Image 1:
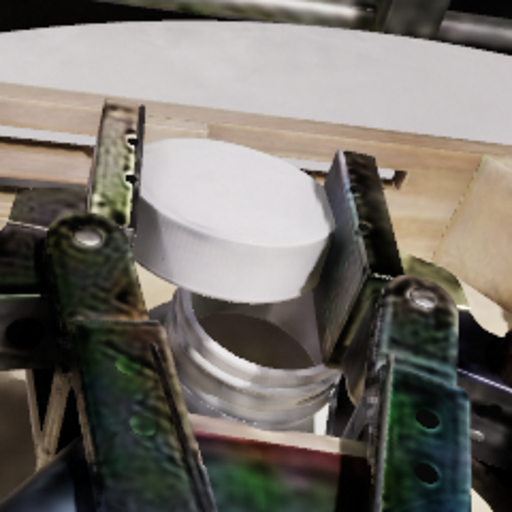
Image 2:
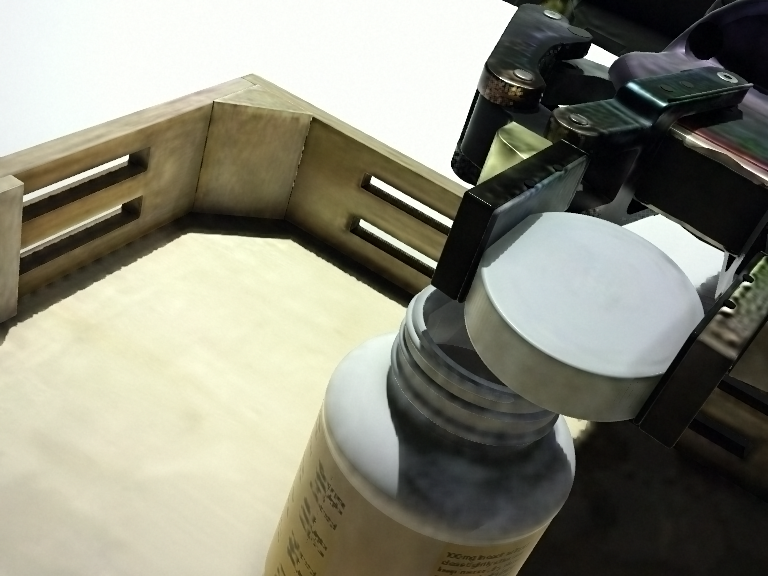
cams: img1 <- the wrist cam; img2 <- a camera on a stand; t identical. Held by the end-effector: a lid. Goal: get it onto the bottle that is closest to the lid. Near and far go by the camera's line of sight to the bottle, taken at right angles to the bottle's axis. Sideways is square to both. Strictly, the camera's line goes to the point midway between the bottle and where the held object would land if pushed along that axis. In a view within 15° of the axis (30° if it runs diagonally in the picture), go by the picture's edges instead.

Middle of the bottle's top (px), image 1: x=268, y=306
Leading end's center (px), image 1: x=218, y=242
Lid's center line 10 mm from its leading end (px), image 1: x=231, y=194
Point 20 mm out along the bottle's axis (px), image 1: x=299, y=228
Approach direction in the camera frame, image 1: [-0.24, 0.72, 0.66]
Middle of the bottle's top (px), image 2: x=497, y=333
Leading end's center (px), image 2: x=571, y=331
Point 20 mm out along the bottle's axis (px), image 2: x=537, y=252
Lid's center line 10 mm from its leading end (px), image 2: x=590, y=293
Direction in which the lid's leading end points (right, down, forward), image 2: [-0.17, 0.69, 0.70]
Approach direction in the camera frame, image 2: [-0.29, 0.77, 0.57]
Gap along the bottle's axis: 11.5 mm
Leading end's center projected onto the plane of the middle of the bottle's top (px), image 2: x=546, y=376
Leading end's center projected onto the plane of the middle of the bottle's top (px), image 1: x=203, y=286
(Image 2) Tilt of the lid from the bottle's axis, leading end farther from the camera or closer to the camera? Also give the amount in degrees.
Farther, 11°
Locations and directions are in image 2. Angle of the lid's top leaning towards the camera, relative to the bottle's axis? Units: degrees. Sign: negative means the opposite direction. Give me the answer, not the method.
+11
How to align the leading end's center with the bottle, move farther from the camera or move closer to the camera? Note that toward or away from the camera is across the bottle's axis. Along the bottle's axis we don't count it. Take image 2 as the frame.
Farther
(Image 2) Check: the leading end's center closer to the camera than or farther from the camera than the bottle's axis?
Closer
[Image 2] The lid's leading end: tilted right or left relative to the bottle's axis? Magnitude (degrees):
Right, 3°
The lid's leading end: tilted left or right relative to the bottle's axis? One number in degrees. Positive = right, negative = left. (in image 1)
+3
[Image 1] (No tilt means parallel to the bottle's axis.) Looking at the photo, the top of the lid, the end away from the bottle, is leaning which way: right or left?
left
